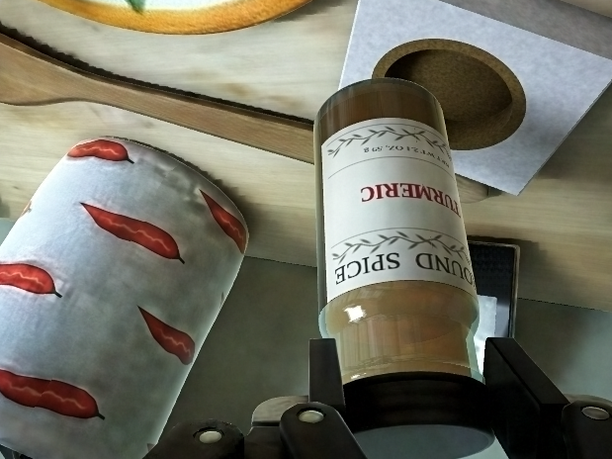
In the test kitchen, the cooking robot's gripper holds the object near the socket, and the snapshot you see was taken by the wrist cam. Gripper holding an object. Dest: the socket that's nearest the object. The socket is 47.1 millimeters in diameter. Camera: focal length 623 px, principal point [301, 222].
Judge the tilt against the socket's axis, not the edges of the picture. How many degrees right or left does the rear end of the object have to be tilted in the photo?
21° left.

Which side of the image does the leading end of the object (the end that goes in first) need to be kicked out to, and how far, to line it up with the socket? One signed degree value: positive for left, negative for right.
-21°

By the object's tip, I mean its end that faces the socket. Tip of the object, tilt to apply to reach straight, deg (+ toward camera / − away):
7°

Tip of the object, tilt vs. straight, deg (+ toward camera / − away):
-7°

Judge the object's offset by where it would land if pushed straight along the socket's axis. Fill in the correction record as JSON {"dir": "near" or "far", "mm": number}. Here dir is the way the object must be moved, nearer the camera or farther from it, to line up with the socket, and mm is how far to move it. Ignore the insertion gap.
{"dir": "near", "mm": 3}

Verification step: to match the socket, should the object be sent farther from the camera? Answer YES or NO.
NO

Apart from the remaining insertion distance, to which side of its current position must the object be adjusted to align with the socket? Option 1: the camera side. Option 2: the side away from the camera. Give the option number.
1

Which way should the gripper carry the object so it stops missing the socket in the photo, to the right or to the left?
It should carry it to the right.

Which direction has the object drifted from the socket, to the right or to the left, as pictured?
It has drifted to the left.

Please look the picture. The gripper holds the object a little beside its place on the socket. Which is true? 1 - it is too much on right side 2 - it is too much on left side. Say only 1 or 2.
2
